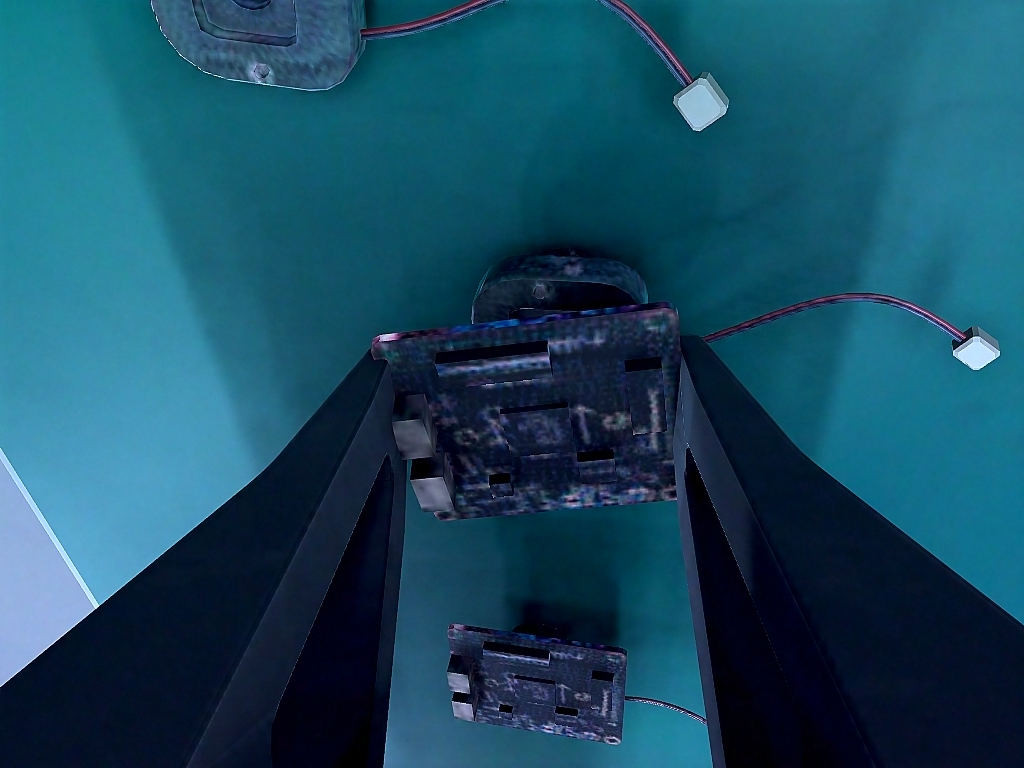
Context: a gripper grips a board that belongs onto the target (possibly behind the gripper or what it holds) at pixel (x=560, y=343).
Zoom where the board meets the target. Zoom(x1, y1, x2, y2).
zoom(260, 130, 740, 610)
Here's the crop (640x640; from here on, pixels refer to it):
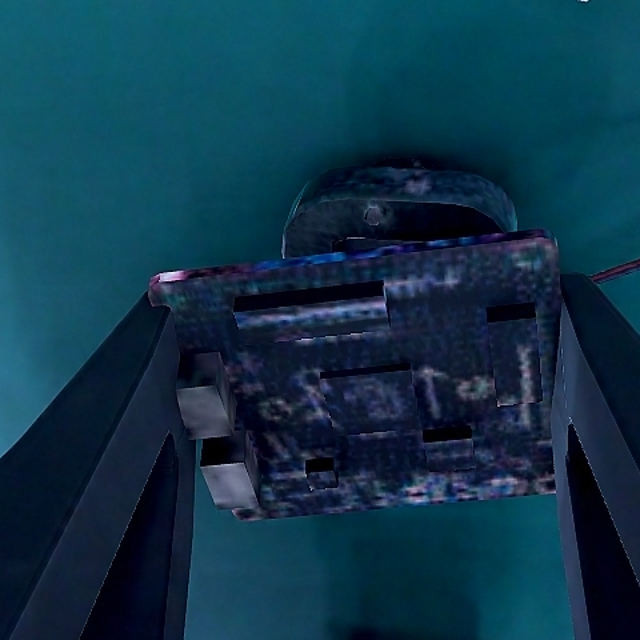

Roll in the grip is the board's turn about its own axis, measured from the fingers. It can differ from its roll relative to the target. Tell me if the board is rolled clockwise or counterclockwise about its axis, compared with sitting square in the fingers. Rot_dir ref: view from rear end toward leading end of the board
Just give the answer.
counterclockwise

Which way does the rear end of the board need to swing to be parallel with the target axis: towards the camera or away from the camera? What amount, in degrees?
towards, 1 deg

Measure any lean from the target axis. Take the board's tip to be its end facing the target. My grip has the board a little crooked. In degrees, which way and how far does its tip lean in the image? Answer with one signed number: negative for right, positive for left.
10°

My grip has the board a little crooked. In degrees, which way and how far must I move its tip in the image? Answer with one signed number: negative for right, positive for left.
-10°

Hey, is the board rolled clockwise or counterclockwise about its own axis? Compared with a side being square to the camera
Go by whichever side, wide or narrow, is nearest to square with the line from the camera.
counterclockwise
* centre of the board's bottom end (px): (376,382)
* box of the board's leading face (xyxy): [145, 221, 570, 508]
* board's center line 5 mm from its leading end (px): (376,420)
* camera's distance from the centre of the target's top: 13.9 cm
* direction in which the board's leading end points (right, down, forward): [0.01, -0.72, 0.69]
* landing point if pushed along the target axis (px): (399,286)
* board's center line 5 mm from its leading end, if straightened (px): (367,418)
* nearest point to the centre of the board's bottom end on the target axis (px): (377,381)
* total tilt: 10 deg
